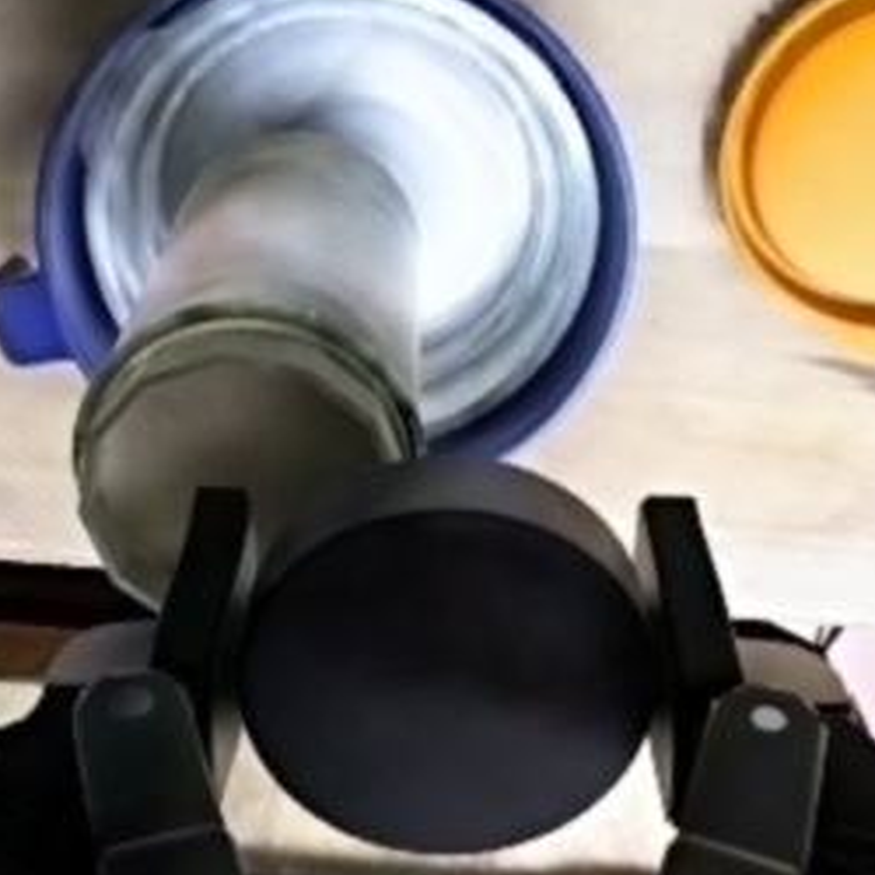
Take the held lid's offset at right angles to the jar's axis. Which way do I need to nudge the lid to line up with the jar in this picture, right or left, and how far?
Left, 27.9 mm
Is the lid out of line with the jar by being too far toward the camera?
No
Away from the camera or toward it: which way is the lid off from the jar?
away
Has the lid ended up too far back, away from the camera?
Yes
